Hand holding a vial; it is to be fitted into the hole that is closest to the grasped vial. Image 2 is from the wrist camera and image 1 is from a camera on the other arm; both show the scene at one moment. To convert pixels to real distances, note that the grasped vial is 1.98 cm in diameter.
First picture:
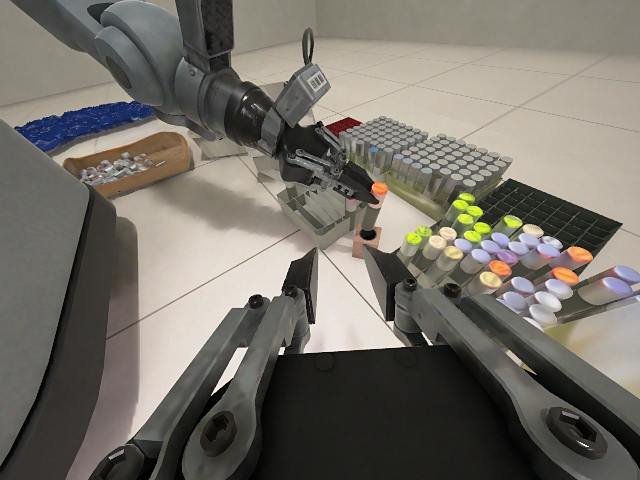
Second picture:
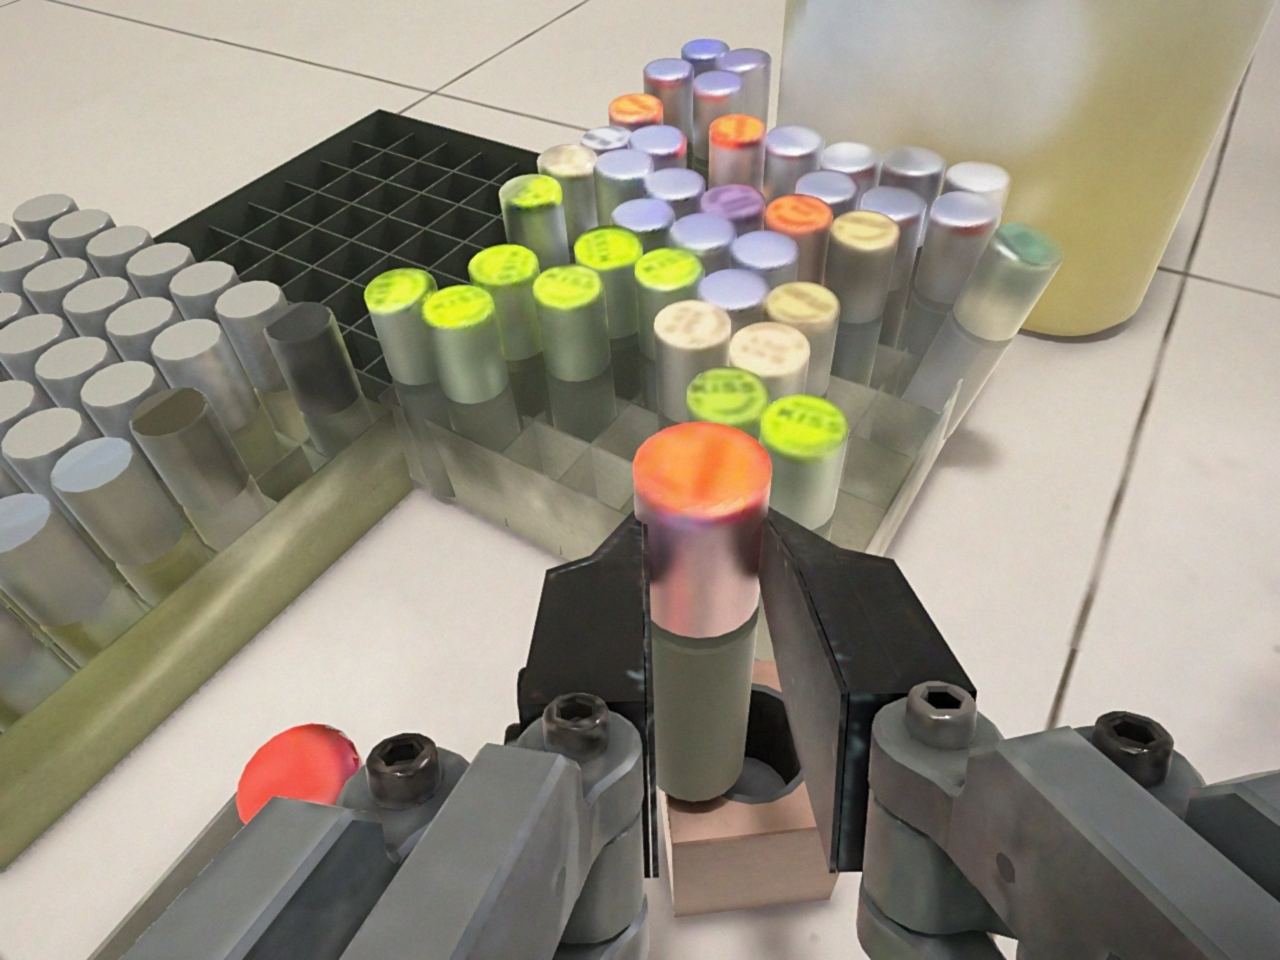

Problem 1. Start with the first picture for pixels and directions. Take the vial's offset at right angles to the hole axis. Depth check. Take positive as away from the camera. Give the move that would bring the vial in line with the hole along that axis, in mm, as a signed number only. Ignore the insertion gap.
-12.4
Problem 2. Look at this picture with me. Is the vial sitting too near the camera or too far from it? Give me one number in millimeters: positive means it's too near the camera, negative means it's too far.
-12.4 mm
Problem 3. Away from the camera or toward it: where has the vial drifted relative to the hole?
Away from it
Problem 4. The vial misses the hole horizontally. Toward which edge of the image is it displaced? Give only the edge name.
left
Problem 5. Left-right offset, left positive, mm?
3.2 mm
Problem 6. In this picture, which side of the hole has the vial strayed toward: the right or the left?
It has strayed toward the left.
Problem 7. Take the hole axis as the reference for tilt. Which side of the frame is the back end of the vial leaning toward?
Right
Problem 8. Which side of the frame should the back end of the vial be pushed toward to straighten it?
Left
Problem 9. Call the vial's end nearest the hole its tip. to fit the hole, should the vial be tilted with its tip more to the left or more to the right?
right
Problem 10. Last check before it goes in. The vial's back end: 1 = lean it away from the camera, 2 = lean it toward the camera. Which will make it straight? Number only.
1
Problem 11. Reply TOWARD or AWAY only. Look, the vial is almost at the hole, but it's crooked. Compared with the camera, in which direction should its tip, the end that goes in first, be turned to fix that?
TOWARD
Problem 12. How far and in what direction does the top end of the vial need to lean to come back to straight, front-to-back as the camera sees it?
2° away from the camera
